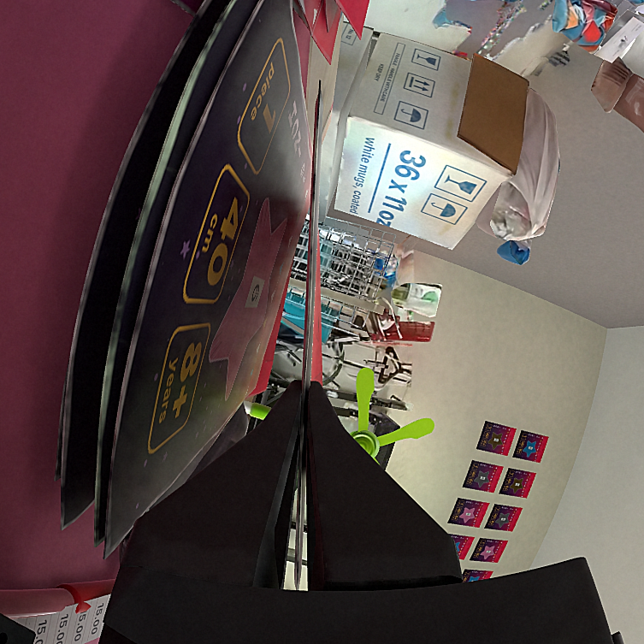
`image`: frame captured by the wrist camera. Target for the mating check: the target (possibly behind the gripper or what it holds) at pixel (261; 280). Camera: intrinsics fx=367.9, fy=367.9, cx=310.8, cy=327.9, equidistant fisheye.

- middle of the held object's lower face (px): (308, 332)
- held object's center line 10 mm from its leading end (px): (326, 333)
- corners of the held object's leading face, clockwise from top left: (316, 79), (315, 223), (305, 423), (292, 593)
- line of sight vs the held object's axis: 89 deg
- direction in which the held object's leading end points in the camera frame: [-1.00, -0.05, 0.01]
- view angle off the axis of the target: 79 deg
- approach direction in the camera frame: [-0.96, -0.29, 0.02]
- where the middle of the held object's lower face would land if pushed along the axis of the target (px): (256, 316)
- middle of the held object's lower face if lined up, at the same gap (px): (318, 297)
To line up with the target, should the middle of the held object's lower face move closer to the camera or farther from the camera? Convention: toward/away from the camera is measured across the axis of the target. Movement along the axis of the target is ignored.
closer
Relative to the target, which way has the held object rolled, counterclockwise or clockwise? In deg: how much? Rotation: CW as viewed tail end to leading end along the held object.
1 deg clockwise
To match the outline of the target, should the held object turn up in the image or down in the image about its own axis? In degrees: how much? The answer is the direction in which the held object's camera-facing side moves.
1 deg down
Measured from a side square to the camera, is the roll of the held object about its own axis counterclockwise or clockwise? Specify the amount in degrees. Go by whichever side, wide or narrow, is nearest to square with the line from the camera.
4 deg counterclockwise
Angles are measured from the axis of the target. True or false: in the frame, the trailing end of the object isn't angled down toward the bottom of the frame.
True
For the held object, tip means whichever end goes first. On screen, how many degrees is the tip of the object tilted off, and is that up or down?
14°, down
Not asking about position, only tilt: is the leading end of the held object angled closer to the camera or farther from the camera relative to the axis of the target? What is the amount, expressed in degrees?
1 deg closer
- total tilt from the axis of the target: 14 deg
